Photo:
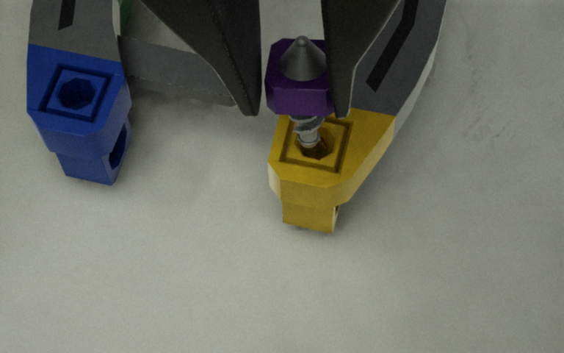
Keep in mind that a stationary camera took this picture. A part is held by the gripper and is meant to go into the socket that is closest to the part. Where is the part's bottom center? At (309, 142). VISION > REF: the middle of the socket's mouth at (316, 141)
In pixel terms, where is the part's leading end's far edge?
(309, 135)
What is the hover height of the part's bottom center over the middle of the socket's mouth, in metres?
0.0073
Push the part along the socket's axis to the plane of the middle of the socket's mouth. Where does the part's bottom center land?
(309, 153)
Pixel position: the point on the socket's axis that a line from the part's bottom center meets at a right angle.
(316, 129)
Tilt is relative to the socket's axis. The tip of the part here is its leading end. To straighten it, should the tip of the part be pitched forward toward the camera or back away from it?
The tip should be pitched back away from the camera.
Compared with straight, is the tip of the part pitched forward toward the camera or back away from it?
The tip is pitched forward toward the camera.
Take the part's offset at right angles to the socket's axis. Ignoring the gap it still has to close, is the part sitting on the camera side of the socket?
Yes
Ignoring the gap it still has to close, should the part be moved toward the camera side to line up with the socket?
No
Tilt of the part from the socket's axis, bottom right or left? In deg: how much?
2.9 degrees right
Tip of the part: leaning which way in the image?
Right
